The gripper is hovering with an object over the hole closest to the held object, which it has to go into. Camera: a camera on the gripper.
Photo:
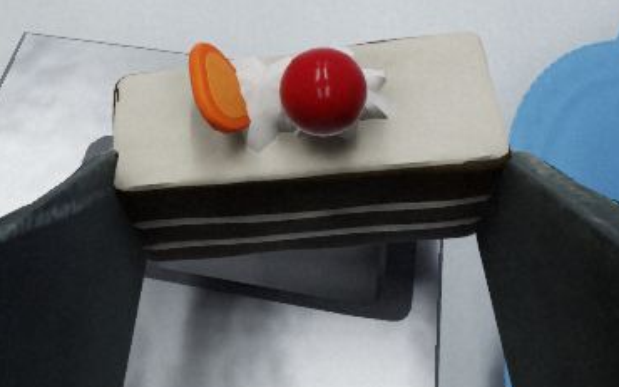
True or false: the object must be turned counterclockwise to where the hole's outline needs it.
False
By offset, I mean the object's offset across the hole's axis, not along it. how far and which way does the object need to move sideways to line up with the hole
14.5 mm left
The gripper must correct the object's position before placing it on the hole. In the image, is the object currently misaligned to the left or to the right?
To the right
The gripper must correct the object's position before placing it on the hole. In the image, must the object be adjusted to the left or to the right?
To the left
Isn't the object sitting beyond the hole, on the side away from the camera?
No
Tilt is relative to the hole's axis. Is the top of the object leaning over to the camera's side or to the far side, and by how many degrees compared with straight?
To the camera's side, 4 degrees.
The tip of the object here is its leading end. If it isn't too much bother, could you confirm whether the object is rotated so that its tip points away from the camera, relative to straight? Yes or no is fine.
Yes
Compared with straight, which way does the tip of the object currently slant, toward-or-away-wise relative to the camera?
Away from the camera
